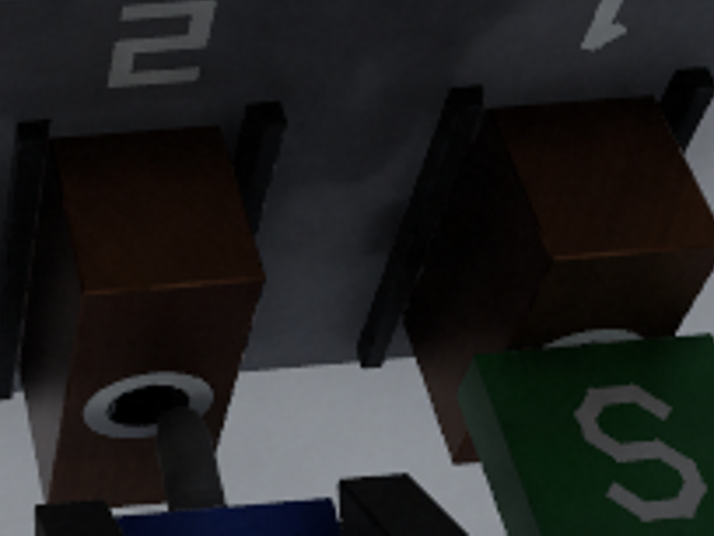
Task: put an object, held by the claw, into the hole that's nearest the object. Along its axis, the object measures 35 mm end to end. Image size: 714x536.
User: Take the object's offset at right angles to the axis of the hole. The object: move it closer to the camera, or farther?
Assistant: Closer

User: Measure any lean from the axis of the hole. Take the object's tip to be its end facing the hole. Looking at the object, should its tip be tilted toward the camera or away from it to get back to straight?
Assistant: away

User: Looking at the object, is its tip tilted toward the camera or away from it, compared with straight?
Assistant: toward

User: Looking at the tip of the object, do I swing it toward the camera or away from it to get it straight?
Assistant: Away

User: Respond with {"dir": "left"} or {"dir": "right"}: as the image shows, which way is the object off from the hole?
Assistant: {"dir": "right"}
